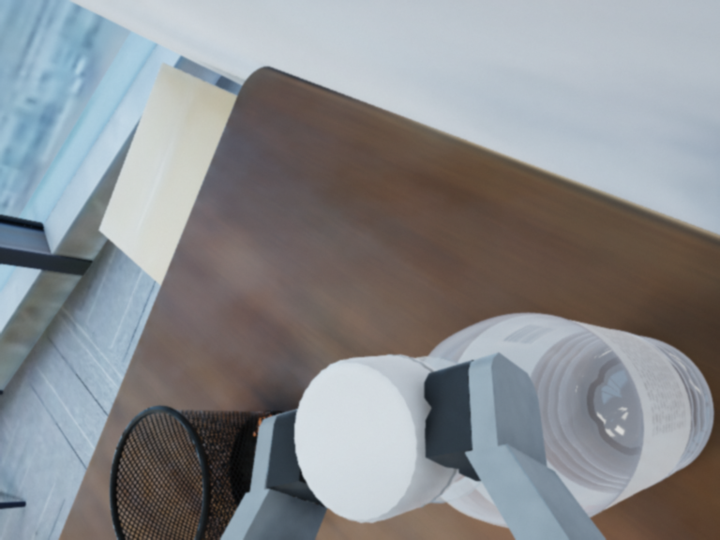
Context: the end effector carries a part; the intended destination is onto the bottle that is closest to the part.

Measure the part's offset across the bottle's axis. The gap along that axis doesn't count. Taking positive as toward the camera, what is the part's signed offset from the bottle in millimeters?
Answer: +2.5 mm
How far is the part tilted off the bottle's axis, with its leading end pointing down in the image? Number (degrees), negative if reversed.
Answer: -3
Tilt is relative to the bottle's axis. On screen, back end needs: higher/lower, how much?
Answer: Higher, 3°
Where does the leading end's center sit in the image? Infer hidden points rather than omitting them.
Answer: (402, 429)
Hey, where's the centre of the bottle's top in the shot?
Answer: (428, 428)
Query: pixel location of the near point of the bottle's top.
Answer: (492, 421)
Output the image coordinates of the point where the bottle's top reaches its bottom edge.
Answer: (437, 503)
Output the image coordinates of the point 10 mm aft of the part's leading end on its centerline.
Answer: (375, 434)
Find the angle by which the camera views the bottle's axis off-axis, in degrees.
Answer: 32
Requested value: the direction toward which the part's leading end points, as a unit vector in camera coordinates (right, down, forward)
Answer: [0.59, 0.09, 0.80]
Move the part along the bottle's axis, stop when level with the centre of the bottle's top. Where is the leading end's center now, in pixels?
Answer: (436, 425)
